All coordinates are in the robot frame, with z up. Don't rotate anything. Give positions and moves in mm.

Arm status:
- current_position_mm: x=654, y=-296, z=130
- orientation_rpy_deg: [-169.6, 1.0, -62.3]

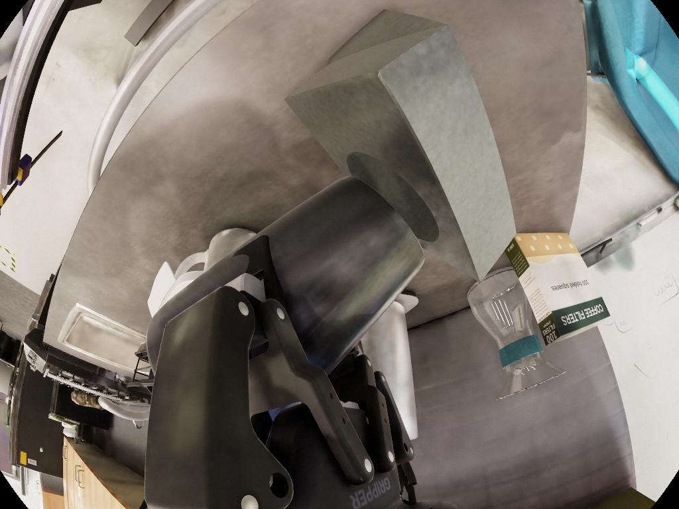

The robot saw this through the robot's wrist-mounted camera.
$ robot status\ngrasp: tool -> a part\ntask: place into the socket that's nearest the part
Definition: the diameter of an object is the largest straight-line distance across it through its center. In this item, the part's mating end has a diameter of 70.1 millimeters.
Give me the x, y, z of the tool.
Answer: x=654, y=-296, z=130
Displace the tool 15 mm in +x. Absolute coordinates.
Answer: x=669, y=-296, z=130
